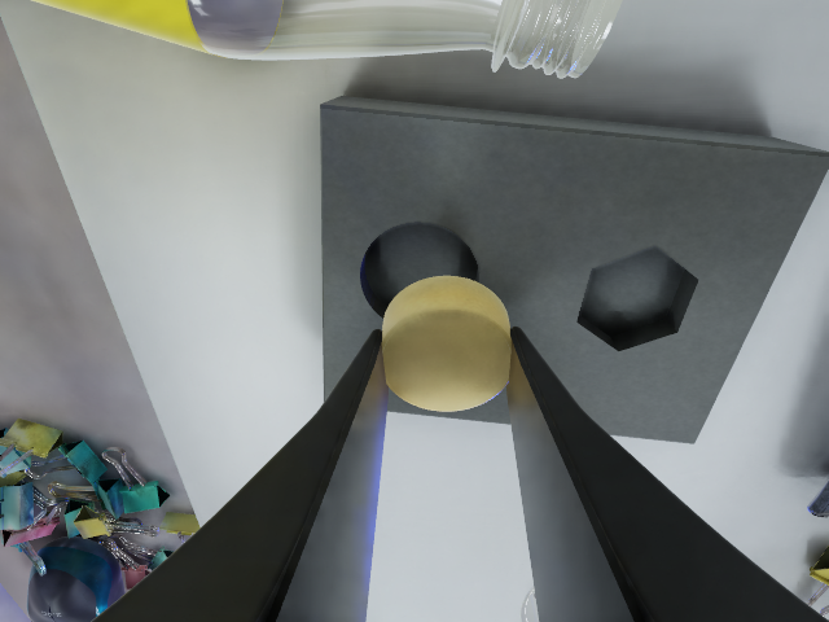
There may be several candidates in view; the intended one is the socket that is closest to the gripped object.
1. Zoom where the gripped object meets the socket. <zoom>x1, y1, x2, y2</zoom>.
<zoom>330, 90, 630, 390</zoom>
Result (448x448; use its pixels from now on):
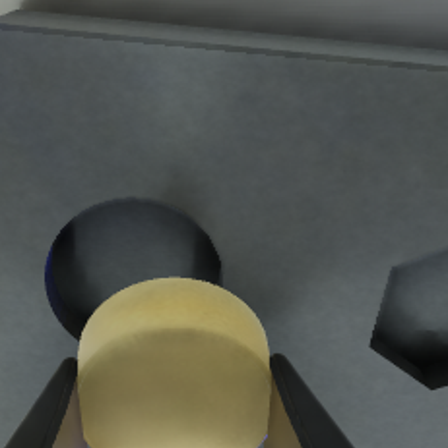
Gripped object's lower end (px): (172, 357)
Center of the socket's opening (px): (133, 283)
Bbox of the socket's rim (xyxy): [44, 198, 222, 359]
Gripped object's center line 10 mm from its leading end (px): (173, 395)
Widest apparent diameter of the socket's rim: 178 px
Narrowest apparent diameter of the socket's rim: 161 px
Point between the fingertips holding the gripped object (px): (166, 368)
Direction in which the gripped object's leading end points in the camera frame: [0.04, -0.58, 0.82]
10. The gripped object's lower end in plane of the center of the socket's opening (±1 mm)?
No
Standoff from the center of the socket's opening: 16.7 mm
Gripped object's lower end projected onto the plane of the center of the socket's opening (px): (173, 312)
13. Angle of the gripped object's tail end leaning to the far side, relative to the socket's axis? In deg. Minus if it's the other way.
7
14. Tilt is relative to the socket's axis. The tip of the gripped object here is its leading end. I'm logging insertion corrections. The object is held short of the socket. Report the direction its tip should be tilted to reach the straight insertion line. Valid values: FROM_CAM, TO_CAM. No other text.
FROM_CAM
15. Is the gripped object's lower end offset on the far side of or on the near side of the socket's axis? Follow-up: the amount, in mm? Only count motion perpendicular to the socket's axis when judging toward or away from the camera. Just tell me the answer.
5.5 mm to the far side
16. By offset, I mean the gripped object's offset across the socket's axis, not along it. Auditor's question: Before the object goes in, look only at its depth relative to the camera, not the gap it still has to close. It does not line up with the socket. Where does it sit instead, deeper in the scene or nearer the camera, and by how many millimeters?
Deeper in the scene, 5.5 mm
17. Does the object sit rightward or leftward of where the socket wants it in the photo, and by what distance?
Rightward, 8.0 mm
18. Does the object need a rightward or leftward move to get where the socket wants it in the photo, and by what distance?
Leftward, 8.0 mm
